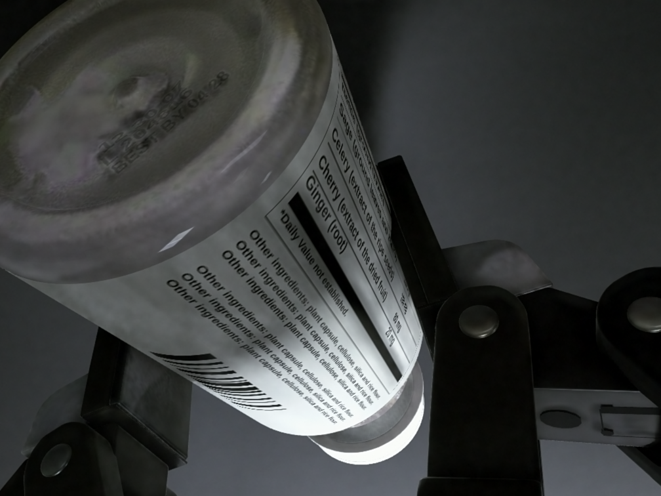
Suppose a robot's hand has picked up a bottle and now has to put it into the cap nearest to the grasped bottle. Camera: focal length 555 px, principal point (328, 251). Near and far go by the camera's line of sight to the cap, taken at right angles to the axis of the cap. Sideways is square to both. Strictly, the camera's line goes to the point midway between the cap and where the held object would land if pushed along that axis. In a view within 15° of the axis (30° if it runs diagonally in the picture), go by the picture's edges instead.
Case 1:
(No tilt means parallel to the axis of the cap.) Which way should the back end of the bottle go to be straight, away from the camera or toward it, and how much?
Away from the camera, 9.8 degrees.
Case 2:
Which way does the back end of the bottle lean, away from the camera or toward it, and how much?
Toward the camera, 9.8 degrees.
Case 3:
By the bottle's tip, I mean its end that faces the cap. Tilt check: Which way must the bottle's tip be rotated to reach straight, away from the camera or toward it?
The tip must be rotated 9.8° toward the camera.
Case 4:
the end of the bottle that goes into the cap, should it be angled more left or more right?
left
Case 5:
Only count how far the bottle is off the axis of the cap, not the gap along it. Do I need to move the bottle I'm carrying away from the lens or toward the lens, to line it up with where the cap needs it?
I need to move it away from the lens.
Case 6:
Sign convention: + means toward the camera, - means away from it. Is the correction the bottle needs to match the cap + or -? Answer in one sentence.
The correction is -.
